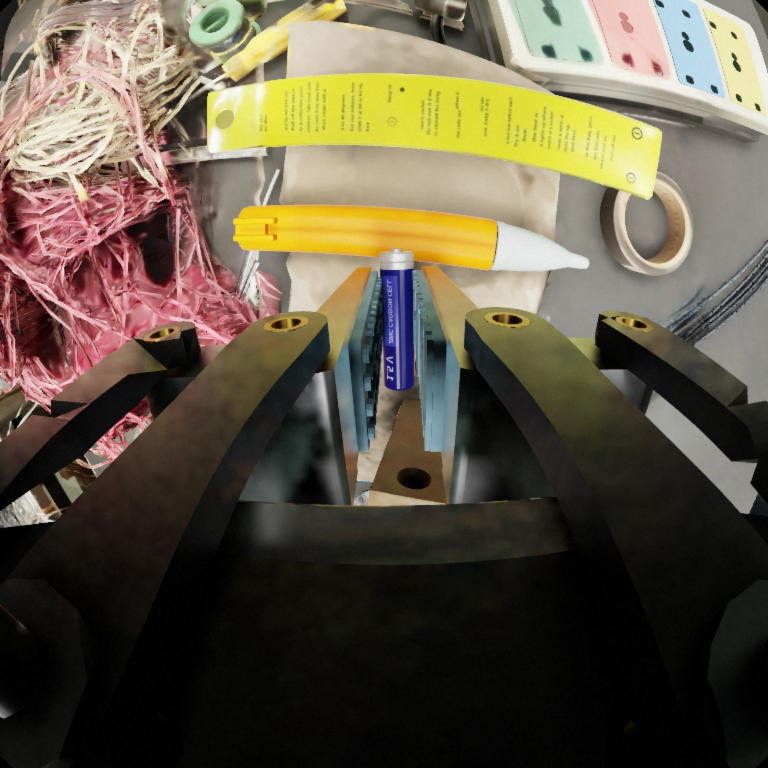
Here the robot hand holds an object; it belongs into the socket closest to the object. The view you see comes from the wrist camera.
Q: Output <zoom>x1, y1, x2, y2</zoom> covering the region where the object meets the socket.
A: <zoom>280, 260, 550, 530</zoom>
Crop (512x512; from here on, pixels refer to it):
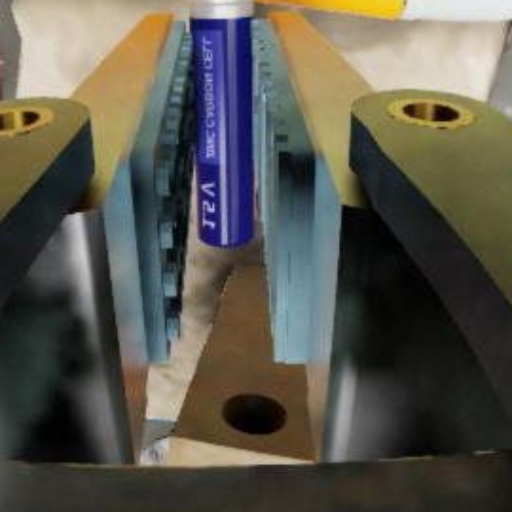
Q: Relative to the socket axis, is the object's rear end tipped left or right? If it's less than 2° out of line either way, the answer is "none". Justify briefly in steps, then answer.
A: Leading end at (227, 236)
30 mm back along its center line: (222, 67)
If it were straight, that would be at (245, 67)
The difference has a component of 22.5 px left
At about 6.17 px/mm, that's 22.5 / 6.17 = 3.6 mm
Its rear end leans asin(3.6 / 30) = 7° that way, so its leading end points right
Final answer: Left
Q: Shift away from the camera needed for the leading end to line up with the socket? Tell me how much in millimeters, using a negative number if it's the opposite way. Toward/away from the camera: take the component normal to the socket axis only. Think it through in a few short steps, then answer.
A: Leading end at (227, 236), socket at (254, 413)
Gap along the axis ≈ 32.2 mm
Pushed straight in, it lands at (209, 386)
Its miss has a component of 21.4 px farther from the camera
Scale that way ≈ 3.06 px/mm
Offset = 21.4 / 3.06 = 7.0 mm
Final answer: -7.0
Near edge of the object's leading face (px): (224, 249)
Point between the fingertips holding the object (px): (223, 87)
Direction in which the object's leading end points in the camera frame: [0.04, 0.92, 0.40]
